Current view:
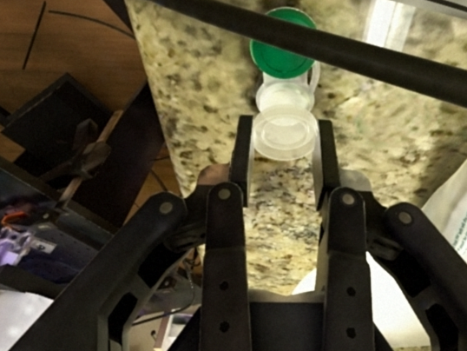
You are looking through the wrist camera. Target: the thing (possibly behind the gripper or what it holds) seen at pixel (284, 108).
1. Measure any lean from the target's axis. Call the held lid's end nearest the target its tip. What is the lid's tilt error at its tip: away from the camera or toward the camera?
The tip is off by 6° toward the camera.
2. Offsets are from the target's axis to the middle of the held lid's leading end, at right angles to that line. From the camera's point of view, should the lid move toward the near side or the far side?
Toward the far side.
